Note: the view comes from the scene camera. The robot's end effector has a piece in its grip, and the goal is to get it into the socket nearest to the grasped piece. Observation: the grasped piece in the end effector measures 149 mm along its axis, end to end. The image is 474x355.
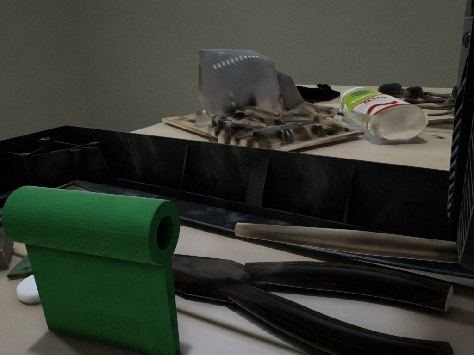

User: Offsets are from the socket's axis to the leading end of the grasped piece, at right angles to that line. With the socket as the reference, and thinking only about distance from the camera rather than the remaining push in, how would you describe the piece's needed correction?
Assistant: Further from the camera
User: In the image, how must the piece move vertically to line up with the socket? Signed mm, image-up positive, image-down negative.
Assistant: -3.9 mm
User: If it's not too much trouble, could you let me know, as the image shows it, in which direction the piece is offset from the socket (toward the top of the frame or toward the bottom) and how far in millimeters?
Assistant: Toward the top of the frame, 3.9 mm
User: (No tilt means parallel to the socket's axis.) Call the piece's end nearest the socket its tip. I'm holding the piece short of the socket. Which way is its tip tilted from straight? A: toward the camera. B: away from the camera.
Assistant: B
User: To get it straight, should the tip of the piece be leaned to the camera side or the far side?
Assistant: Lean it 1.9° to the camera side.
